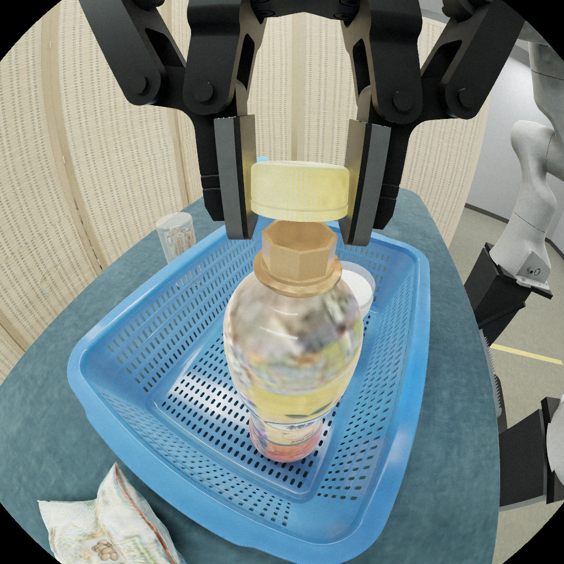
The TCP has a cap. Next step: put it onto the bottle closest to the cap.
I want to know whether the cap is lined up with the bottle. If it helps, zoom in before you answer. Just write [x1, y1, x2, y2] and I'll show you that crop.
[220, 110, 390, 280]
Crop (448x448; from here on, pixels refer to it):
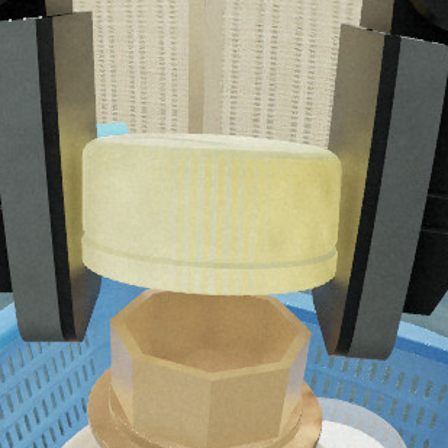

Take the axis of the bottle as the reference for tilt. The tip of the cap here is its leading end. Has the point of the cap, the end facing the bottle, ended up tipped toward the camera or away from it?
Toward the camera

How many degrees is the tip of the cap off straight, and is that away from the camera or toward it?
9°, toward the camera

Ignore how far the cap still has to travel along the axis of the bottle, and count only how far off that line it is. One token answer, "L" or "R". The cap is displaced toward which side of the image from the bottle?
L

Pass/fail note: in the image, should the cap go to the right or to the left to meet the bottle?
To the right

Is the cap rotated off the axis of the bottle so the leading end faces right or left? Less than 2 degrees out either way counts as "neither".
neither

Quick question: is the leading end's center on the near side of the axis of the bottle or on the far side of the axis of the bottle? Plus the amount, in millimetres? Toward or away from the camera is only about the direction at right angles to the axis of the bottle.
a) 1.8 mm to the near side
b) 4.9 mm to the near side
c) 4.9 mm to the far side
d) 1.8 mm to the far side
d
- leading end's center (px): (209, 258)
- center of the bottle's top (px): (210, 324)
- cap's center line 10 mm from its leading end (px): (212, 176)
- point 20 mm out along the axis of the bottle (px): (221, 168)

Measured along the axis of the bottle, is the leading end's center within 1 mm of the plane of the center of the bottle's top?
no
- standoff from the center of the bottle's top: 8.1 mm
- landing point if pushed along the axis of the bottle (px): (205, 317)
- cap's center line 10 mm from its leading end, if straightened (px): (214, 179)
